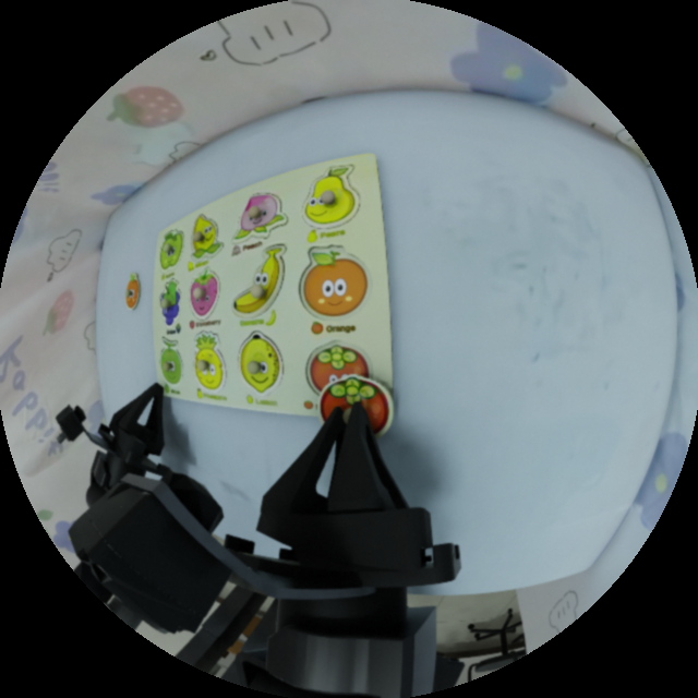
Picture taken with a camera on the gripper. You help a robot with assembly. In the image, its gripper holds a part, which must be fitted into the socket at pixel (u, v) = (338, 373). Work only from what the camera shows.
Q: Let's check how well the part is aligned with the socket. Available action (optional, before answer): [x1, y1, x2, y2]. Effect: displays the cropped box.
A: [250, 280, 460, 490]
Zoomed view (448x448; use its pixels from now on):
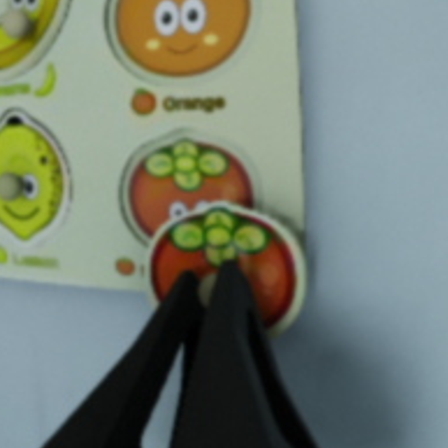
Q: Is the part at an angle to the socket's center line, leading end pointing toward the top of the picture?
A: no
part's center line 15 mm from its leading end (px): (207, 285)
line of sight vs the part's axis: 22°
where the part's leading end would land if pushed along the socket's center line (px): (237, 256)
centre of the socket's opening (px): (188, 198)
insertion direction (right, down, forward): [0.26, -0.08, 0.96]
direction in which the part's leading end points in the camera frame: [0.33, 0.03, 0.94]
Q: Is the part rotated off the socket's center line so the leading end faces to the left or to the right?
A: right
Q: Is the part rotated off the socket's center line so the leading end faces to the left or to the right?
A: right
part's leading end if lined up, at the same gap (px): (168, 210)
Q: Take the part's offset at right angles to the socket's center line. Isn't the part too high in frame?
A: No
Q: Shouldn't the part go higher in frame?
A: Yes
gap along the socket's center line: 21.3 mm
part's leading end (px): (223, 275)
